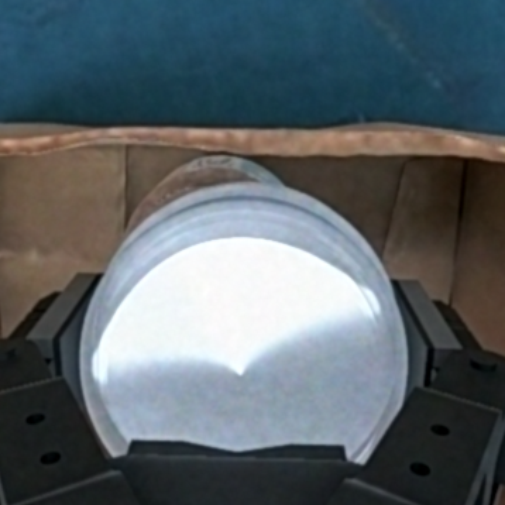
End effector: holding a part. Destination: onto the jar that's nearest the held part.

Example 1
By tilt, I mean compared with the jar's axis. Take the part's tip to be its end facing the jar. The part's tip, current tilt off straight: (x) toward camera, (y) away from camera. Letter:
y
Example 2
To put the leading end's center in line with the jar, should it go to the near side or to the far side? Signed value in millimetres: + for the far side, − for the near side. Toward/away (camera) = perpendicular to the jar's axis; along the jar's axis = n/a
7.9
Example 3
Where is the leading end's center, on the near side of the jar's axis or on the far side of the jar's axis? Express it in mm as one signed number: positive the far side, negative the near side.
-7.9
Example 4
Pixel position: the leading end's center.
(246,322)
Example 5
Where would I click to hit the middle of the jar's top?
(210,273)
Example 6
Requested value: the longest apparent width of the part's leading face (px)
281 px
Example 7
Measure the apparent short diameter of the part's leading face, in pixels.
273 px
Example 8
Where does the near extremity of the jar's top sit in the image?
(226,187)
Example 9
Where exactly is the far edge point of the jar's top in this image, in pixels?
(196,355)
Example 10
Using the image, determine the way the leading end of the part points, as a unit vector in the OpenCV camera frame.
[0.03, -0.09, 0.99]
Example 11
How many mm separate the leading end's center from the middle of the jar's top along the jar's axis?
57.4 mm
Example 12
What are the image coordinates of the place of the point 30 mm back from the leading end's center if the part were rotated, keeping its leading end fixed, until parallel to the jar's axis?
(242,377)
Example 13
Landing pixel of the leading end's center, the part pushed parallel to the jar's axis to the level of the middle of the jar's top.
(251,259)
